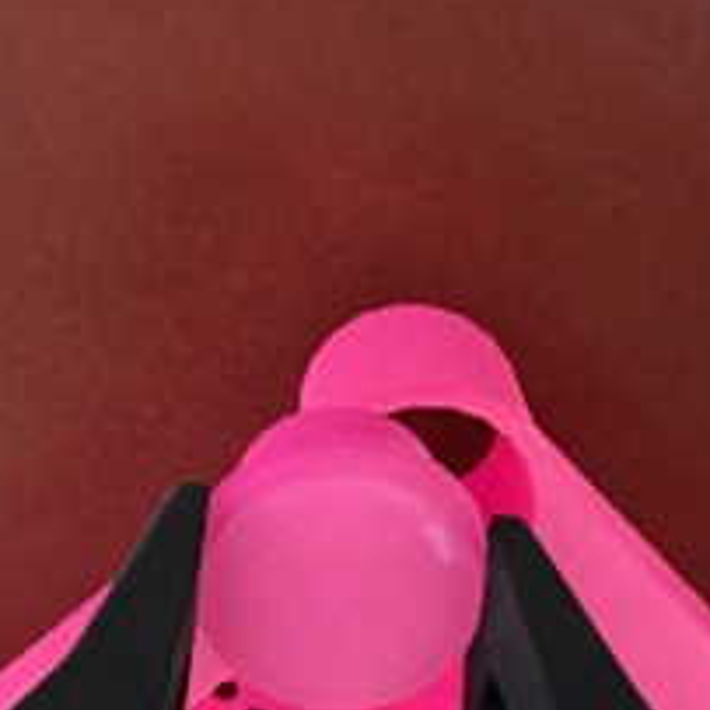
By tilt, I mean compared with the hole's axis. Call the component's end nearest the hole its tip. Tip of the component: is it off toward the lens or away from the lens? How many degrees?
Toward the lens, 5°

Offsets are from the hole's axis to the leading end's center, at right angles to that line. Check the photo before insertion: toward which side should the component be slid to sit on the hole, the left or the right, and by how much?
The right, 9.5 mm

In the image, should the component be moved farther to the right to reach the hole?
Yes

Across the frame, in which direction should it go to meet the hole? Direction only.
right

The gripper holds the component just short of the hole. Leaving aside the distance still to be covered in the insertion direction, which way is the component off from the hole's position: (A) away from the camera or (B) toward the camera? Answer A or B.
B

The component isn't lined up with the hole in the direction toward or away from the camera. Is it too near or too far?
Too near

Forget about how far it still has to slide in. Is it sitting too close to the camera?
Yes
